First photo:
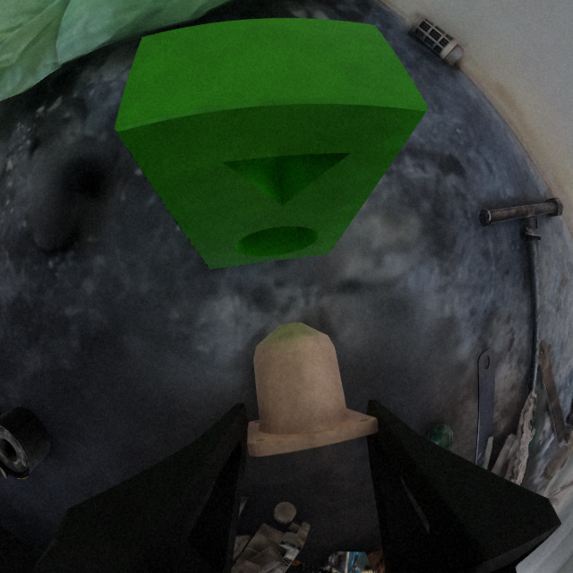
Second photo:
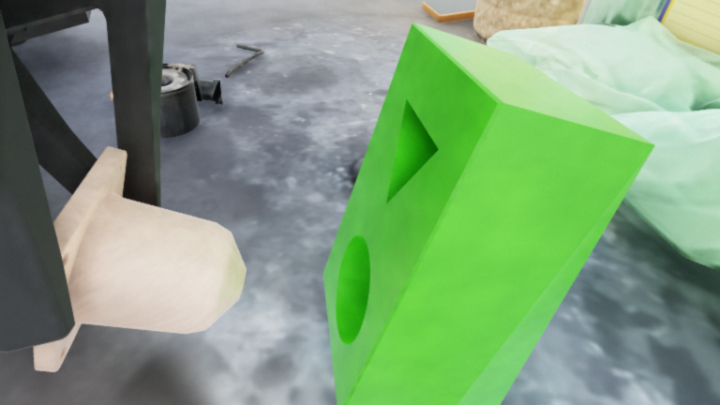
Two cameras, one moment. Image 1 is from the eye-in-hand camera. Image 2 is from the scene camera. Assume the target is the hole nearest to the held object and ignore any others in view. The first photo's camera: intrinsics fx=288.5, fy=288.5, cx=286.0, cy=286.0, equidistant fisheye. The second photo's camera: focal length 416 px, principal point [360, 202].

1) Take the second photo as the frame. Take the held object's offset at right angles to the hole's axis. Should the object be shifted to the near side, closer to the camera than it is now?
Yes

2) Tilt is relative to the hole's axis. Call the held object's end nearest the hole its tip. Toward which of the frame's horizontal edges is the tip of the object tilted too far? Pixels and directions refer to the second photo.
Toward the bottom edge

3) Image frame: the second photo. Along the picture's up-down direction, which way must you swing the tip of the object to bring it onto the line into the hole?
Upward

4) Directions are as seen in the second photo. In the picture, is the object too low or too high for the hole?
It's too low in the picture.

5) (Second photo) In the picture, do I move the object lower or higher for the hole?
Move it higher in the picture.

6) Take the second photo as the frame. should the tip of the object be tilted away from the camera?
no
